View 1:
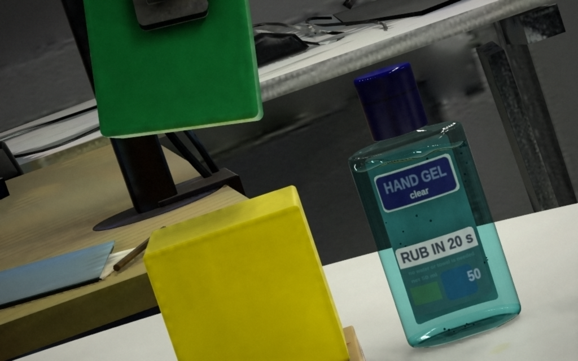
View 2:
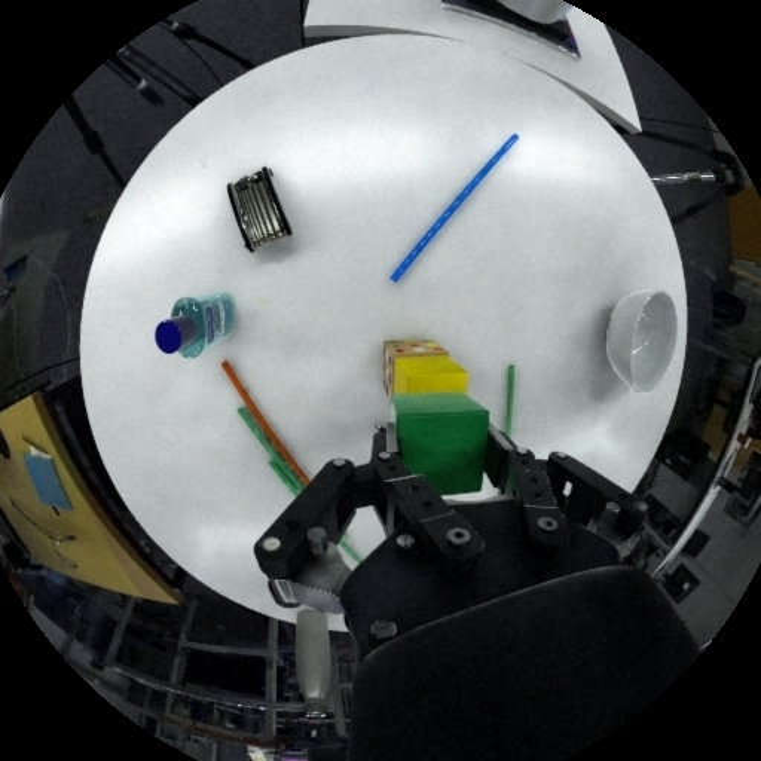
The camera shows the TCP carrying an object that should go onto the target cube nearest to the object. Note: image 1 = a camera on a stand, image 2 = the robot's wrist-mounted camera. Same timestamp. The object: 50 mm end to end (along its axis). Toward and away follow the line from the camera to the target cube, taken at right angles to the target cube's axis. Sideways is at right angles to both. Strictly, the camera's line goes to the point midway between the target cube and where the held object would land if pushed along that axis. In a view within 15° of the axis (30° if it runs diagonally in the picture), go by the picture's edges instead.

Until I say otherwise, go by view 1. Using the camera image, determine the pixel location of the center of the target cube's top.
(220, 218)
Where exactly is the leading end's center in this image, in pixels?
(185, 129)
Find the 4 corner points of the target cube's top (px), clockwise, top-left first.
(149, 231), (295, 183), (298, 204), (140, 257)
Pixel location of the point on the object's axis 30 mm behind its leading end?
(173, 35)
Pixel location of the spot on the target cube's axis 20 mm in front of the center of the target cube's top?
(200, 158)
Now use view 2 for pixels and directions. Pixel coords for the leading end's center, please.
(427, 427)
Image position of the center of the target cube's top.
(437, 404)
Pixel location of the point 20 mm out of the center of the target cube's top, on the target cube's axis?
(446, 416)
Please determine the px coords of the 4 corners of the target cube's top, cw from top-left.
(407, 376), (469, 372), (462, 428), (405, 435)
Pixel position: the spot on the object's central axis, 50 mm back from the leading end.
(443, 457)
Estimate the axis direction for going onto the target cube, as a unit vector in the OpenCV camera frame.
[-0.15, -0.35, 0.93]
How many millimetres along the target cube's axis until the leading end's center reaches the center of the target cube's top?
28.6 mm
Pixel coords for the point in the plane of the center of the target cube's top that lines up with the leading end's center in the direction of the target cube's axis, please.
(416, 409)
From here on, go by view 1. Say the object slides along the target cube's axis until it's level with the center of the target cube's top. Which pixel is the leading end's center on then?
(214, 213)
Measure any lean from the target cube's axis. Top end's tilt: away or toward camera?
away
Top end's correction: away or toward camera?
toward
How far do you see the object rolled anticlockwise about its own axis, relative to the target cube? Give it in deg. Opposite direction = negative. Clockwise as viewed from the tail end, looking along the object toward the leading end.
-1
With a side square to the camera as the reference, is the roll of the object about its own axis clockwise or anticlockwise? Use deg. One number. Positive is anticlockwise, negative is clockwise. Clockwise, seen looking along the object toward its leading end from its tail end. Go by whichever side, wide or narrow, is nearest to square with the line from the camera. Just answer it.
-4
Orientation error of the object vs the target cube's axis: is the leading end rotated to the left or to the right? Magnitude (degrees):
left, 11°
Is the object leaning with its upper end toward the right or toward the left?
Its upper end is leaning toward the right.
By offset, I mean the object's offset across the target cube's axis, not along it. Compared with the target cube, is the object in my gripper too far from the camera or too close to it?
It's too far from the camera.
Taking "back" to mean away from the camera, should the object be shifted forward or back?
forward
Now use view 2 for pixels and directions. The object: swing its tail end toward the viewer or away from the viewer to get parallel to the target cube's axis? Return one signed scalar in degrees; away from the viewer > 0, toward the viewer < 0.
13
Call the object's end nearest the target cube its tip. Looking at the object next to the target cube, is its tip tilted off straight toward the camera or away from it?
Its tip is tilted off away from the camera.
